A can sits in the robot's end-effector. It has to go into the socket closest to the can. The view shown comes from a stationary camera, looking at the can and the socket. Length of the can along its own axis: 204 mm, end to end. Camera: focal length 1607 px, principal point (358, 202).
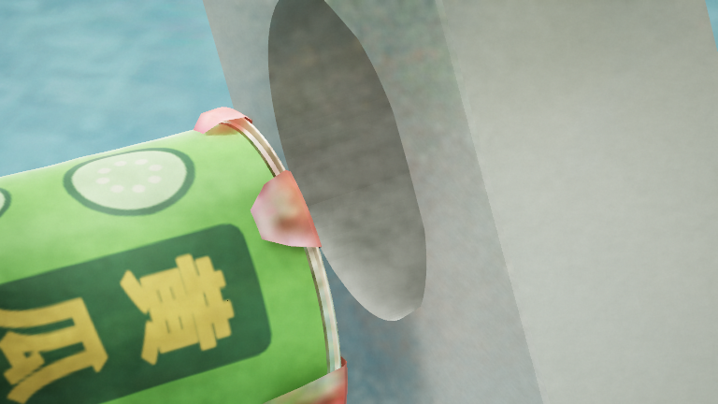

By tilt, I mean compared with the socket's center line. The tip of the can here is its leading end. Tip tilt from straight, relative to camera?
3° away from the camera.

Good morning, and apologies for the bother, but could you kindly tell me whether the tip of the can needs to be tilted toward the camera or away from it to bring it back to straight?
Toward

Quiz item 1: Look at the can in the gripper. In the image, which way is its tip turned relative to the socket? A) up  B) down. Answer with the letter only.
B

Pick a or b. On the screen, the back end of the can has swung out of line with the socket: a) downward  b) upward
b

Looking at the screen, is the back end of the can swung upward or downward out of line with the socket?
upward

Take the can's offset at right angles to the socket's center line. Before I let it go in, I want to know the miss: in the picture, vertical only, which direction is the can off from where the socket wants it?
Down
